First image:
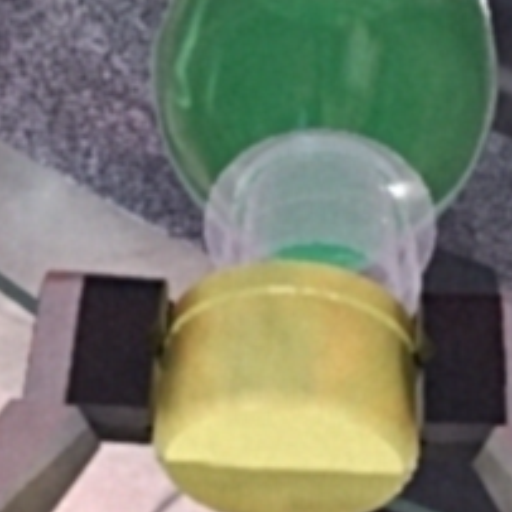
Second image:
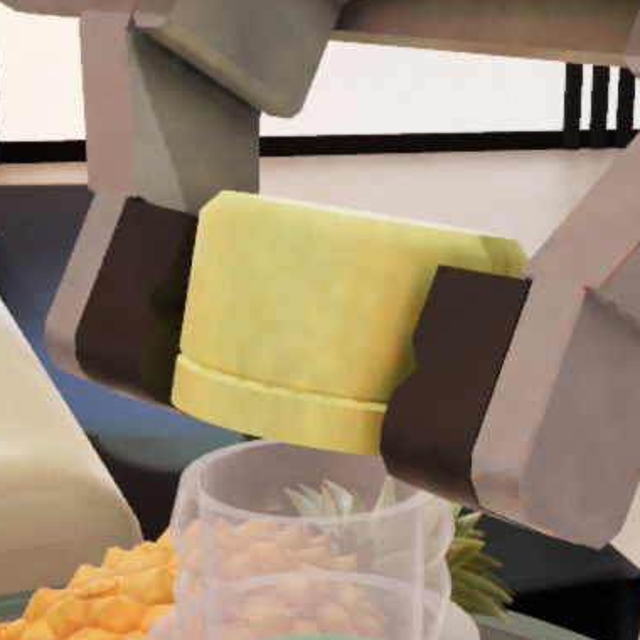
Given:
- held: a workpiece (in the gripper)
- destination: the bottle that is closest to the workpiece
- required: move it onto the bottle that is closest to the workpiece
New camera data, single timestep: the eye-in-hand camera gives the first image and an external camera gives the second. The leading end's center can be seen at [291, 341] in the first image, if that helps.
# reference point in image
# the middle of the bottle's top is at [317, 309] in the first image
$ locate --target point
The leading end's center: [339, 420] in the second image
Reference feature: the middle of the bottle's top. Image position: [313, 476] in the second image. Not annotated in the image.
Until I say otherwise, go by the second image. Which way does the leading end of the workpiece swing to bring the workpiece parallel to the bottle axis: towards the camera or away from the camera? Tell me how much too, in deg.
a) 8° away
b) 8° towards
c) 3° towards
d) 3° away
a
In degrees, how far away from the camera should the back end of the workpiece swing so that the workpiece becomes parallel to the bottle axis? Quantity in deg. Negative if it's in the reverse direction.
-8
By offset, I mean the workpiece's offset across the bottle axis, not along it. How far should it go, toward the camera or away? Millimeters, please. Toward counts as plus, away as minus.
-2.0 mm
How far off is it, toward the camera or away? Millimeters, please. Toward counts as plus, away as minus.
+2.0 mm
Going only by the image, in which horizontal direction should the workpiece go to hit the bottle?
Leftward
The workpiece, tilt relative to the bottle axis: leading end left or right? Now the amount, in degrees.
8° left
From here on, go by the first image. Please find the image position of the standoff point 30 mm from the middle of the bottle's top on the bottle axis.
[312, 483]
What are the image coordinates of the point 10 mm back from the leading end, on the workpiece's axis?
[287, 407]
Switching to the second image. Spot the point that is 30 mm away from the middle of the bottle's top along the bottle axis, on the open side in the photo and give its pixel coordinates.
[313, 160]
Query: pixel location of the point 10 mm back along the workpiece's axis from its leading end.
[355, 315]
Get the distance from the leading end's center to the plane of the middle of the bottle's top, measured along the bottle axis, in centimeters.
0.62
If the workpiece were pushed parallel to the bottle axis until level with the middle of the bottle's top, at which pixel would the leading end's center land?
[339, 483]
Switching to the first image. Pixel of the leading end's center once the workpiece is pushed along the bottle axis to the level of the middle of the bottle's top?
[293, 310]
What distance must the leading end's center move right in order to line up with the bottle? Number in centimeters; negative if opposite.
0.31
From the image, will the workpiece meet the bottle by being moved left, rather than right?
No
